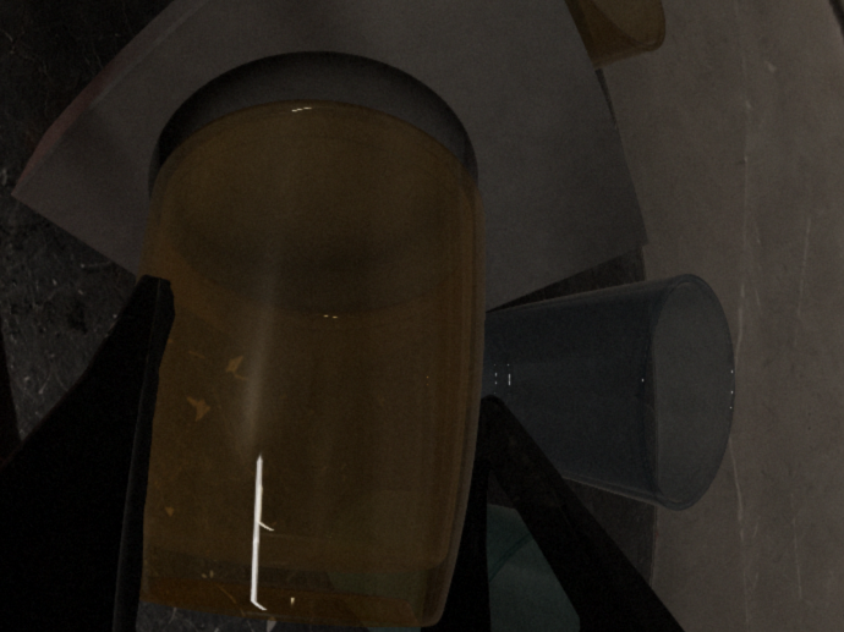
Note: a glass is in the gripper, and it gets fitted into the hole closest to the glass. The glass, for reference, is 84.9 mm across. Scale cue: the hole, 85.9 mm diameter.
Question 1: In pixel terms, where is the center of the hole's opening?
[314, 201]
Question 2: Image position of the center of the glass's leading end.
[316, 230]
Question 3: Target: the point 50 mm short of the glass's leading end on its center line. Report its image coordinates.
[300, 414]
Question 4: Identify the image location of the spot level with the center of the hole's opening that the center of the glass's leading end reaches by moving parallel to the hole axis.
[315, 213]
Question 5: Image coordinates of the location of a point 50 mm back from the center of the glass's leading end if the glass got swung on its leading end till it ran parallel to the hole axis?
[323, 401]
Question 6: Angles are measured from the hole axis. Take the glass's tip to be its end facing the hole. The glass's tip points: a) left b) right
b
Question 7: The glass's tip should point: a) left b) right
a
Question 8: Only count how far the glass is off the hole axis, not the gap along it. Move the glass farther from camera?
No
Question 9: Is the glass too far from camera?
Yes
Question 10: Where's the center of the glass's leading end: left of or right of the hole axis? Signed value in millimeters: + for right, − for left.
+0.4
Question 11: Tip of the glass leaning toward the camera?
Yes
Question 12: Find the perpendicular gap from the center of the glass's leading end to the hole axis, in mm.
3.9 mm
